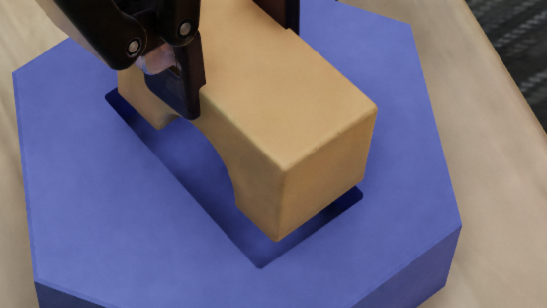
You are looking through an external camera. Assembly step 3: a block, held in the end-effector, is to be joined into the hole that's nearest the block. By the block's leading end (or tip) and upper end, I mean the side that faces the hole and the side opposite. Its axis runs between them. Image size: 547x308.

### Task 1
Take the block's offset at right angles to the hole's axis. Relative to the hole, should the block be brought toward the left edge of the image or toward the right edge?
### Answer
It should be brought toward the left edge.

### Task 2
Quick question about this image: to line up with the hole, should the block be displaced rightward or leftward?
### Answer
It should be displaced leftward.

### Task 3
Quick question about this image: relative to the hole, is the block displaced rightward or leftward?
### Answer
It's displaced rightward.

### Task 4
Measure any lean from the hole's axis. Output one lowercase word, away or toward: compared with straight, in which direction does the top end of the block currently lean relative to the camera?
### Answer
away

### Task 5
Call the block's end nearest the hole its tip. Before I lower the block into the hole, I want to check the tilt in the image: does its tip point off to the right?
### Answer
No

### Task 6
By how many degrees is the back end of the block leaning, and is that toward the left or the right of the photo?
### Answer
2.4°, toward the right.

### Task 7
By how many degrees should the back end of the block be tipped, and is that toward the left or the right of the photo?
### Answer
2.4°, toward the left.

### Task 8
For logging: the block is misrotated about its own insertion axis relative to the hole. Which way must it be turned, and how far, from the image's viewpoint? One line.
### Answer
clockwise 3.3 degrees

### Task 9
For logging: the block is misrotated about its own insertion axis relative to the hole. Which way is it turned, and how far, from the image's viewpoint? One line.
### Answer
counterclockwise 3.3 degrees
